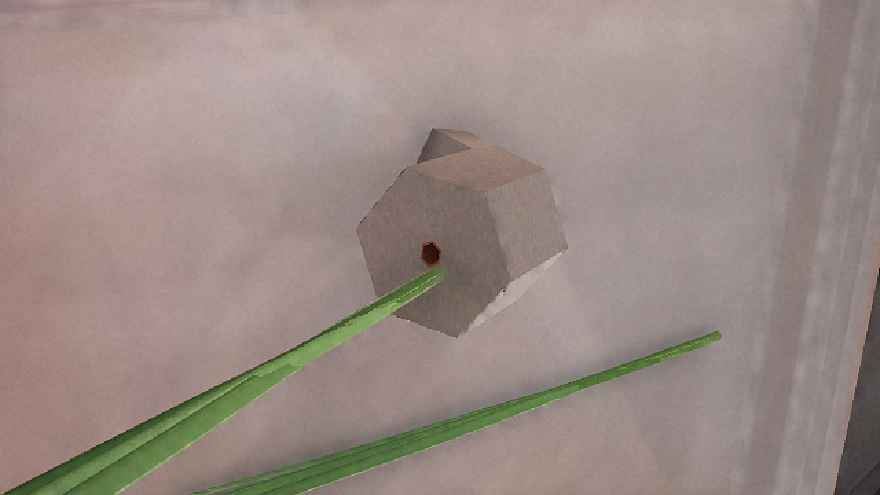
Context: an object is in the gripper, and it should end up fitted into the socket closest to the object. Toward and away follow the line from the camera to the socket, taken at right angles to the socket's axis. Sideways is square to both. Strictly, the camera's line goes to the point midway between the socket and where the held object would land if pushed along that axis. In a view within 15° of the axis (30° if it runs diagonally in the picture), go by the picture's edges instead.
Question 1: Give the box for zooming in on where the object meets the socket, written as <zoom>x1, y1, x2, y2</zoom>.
<zoom>360, 220, 500, 360</zoom>
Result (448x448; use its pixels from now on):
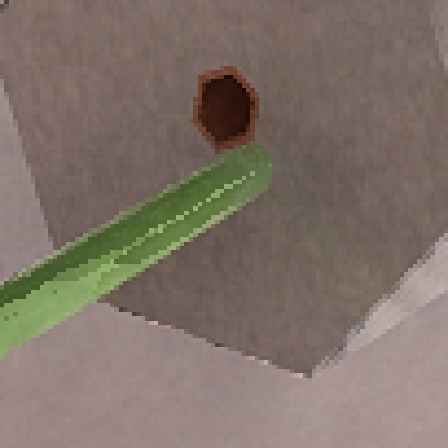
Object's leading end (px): (256, 166)
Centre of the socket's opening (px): (225, 109)
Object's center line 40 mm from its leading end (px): (5, 309)
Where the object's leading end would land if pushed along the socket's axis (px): (262, 163)
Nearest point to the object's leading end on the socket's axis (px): (219, 111)

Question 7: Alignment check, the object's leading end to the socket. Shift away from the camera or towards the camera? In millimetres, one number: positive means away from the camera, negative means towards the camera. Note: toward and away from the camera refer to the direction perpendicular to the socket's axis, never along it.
1

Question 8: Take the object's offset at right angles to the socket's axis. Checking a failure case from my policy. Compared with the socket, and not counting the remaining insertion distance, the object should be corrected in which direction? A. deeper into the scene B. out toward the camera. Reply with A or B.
A

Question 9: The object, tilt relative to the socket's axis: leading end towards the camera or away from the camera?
Away

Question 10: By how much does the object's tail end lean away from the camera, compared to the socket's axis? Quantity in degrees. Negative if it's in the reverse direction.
-6
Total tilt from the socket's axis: 6°
